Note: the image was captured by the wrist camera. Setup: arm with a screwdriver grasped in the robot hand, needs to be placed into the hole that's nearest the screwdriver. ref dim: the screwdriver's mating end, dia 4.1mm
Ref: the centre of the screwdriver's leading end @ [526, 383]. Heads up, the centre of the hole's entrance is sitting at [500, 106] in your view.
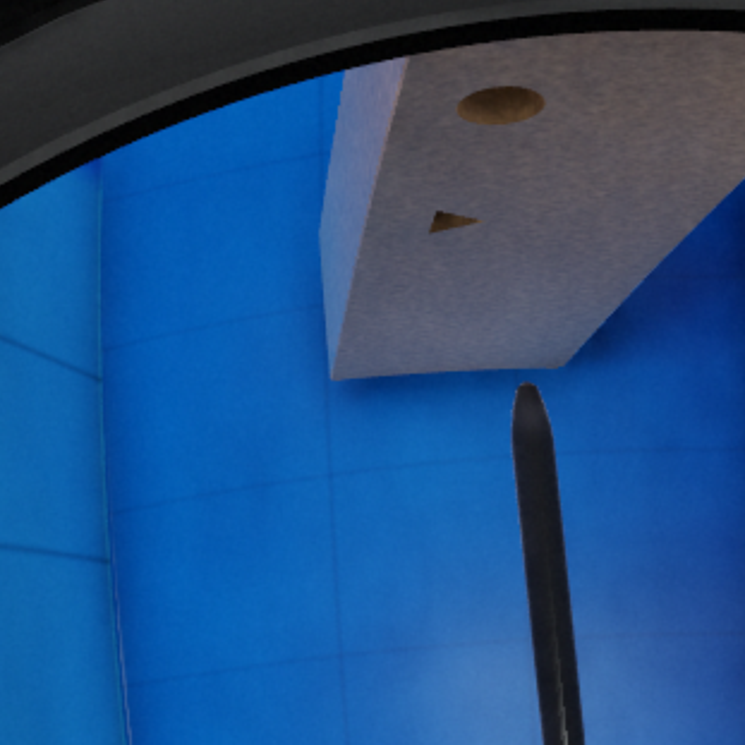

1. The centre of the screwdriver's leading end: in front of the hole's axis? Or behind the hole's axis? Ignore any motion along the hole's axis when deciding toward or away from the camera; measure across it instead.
behind
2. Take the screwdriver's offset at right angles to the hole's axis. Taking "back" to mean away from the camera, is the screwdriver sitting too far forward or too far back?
too far back
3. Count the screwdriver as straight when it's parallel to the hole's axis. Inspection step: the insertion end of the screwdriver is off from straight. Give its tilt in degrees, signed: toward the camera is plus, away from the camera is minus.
-3°
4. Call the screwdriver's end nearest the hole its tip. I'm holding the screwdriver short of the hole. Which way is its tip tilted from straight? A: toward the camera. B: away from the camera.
B
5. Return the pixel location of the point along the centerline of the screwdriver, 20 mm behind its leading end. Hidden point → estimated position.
[546, 571]
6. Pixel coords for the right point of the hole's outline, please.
[545, 102]
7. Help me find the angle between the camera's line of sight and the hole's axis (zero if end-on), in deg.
60
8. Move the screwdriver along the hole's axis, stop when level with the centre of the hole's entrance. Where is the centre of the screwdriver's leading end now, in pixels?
[503, 134]
